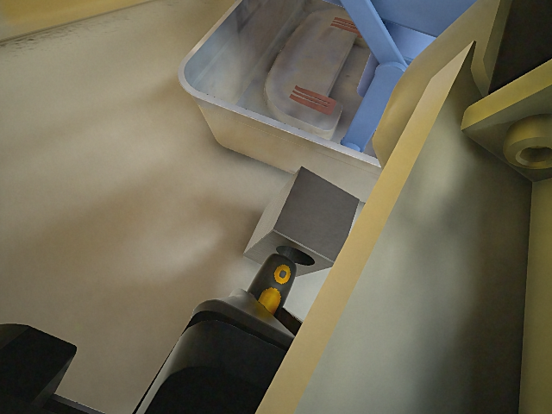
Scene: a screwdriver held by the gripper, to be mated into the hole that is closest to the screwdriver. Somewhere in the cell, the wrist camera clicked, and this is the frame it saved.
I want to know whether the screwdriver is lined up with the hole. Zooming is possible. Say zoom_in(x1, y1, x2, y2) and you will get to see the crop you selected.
zoom_in(220, 200, 330, 310)
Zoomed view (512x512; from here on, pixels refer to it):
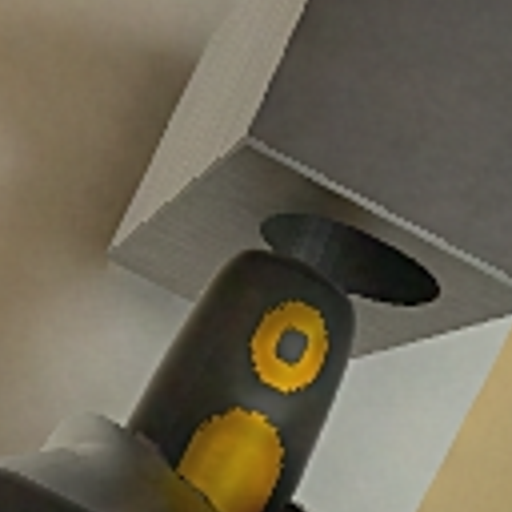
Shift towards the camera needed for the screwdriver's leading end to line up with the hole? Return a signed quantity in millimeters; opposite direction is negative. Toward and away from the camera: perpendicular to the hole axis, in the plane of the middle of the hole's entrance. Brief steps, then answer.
Leading end at (305, 264), hole at (348, 261)
Gap along the axis ≈ 1.9 mm
Pushed straight in, it lands at (312, 247)
Its miss has a component of 1.4 px farther from the camera
Scale that way ≈ 3.22 px/mm
Offset = 1.4 / 3.22 = 0.4 mm
Final answer: +0.4
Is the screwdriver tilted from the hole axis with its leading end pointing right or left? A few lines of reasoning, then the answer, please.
Leading end at (305, 264)
20 mm back along its center line: (210, 456)
If it were straight, that would be at (225, 462)
The difference has a component of 16.8 px left
At about 10.82 px/mm, that's 16.8 / 10.82 = 1.6 mm
Its back end leans asin(1.6 / 20) = 5° that way, so its leading end points right
Final answer: right
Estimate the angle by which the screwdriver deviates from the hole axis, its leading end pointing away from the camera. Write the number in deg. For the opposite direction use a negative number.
-14
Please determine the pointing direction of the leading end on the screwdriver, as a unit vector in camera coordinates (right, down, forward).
[0.46, -0.87, 0.20]
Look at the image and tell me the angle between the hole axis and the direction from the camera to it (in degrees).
72°
